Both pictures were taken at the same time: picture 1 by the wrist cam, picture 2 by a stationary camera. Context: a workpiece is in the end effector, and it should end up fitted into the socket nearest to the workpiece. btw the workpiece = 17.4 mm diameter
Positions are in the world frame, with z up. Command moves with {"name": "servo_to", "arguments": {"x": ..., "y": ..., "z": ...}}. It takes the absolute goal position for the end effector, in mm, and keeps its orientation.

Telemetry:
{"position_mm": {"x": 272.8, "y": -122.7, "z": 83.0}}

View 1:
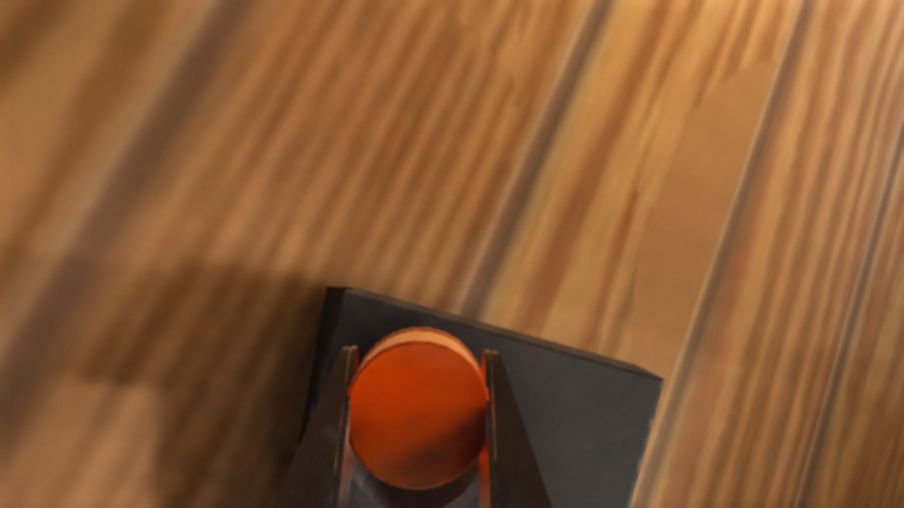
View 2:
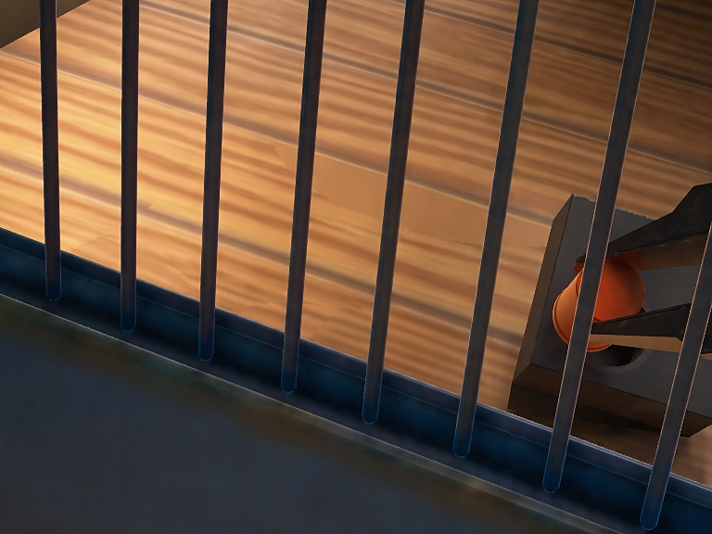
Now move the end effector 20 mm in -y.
{"name": "servo_to", "arguments": {"x": 272.8, "y": -142.7, "z": 83.0}}
